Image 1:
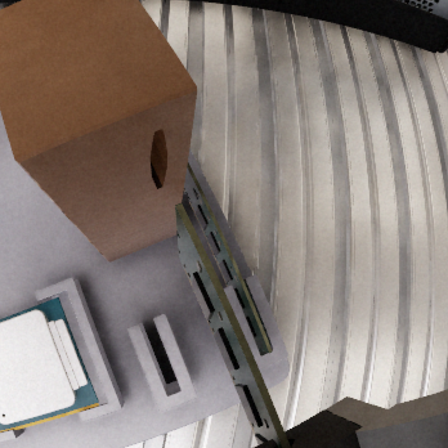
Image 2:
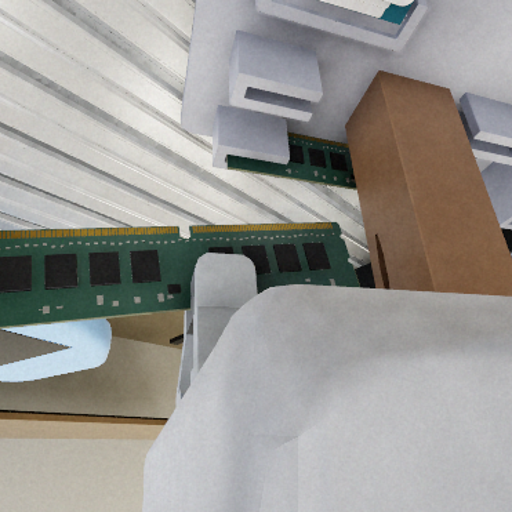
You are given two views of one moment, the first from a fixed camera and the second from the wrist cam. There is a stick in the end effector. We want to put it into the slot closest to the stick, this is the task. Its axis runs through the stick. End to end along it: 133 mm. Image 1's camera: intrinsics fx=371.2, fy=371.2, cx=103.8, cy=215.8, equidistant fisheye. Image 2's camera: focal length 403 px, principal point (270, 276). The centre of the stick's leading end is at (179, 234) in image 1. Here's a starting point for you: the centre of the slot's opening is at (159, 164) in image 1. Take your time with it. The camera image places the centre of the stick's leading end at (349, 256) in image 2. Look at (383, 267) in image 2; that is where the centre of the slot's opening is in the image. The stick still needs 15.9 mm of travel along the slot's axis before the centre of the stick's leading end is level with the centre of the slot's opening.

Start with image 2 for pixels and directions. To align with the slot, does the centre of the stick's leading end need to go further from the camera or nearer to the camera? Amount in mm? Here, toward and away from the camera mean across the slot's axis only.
0.4 mm further

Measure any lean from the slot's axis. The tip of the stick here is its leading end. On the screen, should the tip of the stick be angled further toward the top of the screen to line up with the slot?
No

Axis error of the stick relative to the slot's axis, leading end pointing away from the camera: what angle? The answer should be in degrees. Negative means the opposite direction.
5

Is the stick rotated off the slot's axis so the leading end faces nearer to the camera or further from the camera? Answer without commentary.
Further

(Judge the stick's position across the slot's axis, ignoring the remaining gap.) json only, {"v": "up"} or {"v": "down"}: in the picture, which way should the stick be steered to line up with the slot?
{"v": "down"}

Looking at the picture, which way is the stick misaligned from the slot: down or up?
Up

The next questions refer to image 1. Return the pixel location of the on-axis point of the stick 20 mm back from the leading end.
(218, 319)

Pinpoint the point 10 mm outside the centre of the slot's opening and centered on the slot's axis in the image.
(177, 203)

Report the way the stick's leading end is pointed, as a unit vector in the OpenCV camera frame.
[-0.32, -0.83, 0.46]

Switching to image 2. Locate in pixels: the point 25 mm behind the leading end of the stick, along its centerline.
(289, 259)

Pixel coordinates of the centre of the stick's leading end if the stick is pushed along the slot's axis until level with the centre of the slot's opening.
(384, 259)

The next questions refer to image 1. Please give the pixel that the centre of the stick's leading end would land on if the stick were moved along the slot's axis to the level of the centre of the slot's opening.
(151, 172)
